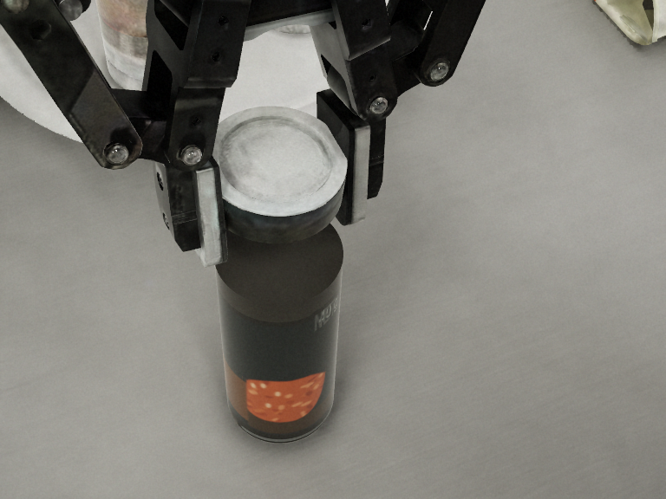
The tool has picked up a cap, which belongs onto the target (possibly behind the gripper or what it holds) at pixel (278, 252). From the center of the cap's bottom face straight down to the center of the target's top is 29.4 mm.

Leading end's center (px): (272, 187)
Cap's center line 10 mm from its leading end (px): (274, 164)
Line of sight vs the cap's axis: 40.4 deg
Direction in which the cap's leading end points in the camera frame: [-0.11, 0.60, 0.79]
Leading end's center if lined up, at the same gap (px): (278, 189)
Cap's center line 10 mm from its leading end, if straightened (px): (272, 163)
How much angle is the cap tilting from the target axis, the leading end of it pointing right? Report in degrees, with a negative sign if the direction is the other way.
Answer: -4.1
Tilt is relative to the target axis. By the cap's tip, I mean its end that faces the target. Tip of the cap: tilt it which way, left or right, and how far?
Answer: 4.1° to the right
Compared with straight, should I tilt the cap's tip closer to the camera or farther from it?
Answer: Closer to the camera.
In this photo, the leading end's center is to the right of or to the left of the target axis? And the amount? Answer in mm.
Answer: Left, 2 mm
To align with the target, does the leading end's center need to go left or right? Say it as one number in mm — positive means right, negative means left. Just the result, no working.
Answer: +2
